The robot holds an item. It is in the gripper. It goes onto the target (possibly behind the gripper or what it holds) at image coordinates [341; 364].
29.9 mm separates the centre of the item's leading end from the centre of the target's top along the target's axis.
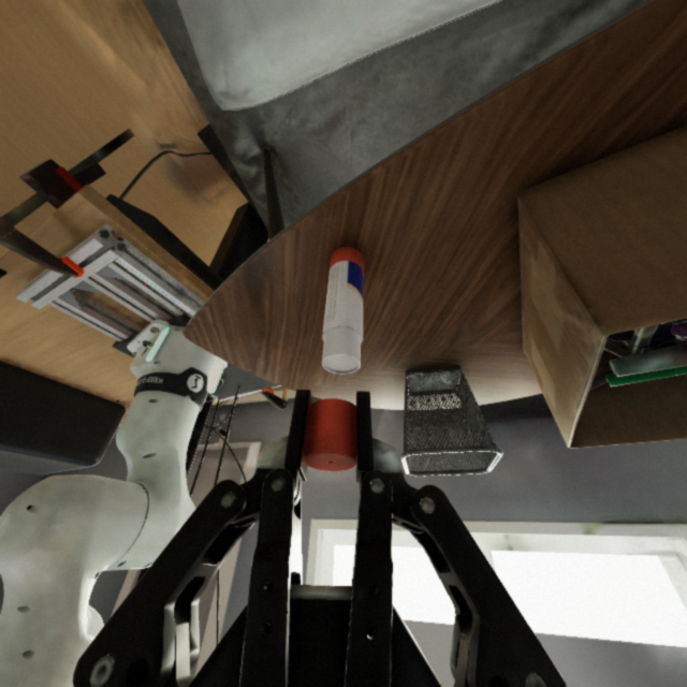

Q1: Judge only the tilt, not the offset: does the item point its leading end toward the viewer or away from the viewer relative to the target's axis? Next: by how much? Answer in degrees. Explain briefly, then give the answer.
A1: If it were straight, the item would be seen about 69° from end-on
It's seen about 61° from end-on
Its back end leans 69 - 61 = 8° toward the viewer, so its leading end points away from the viewer
=> 8 degrees away

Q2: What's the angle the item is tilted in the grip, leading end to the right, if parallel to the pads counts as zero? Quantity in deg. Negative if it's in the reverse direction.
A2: 1

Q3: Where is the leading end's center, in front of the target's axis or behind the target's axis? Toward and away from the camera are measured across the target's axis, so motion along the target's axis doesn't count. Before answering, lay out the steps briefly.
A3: Leading end at [334, 411], target at [341, 364]
Gap along the axis ≈ 29.9 mm
Pushed straight on, it lands at [337, 362]
Its miss has a component of 1.6 px toward the viewer
Scale that way ≈ 0.88 px/mm
Offset = 1.6 / 0.88 = 1.8 mm
=> In front

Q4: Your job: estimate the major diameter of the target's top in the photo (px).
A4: 39

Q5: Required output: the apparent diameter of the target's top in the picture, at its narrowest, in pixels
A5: 20

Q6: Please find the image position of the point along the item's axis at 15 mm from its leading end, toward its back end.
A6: [332, 439]

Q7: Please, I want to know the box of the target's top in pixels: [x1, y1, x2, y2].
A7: [321, 354, 360, 374]

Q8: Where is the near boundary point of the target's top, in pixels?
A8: [341, 354]

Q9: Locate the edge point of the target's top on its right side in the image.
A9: [360, 365]

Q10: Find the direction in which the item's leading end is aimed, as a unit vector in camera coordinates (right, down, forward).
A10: [0.04, -0.73, 0.68]

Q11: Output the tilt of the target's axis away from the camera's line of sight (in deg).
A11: 59

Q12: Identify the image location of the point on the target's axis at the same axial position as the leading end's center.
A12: [338, 413]

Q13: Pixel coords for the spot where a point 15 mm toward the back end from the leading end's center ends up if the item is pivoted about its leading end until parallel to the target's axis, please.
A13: [332, 440]
